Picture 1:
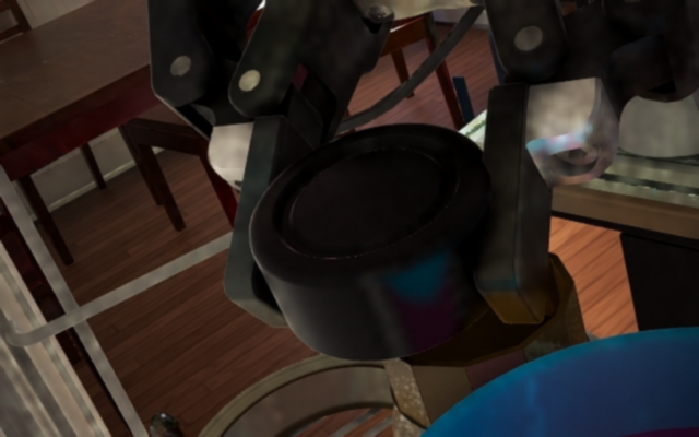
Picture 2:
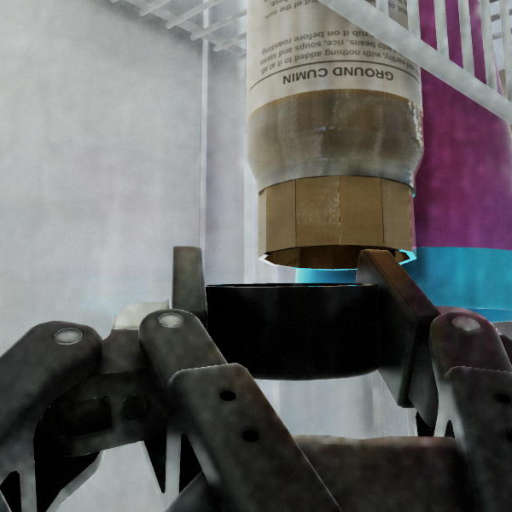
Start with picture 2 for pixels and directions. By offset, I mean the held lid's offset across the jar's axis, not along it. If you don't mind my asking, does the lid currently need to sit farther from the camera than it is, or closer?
farther
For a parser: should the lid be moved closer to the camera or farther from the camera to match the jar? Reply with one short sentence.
It should be moved farther from the camera.
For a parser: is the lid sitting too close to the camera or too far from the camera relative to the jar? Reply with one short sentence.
It is too close to the camera.
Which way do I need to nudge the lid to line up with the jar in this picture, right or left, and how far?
Right, 12.5 mm
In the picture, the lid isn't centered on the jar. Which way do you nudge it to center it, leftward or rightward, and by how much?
Rightward, 12.5 mm
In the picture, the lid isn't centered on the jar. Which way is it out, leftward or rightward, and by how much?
Leftward, 12.5 mm
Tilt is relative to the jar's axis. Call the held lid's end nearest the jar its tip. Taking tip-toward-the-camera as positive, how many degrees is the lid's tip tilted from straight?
7.8 degrees
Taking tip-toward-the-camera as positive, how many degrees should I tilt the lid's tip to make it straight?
-7.8 degrees
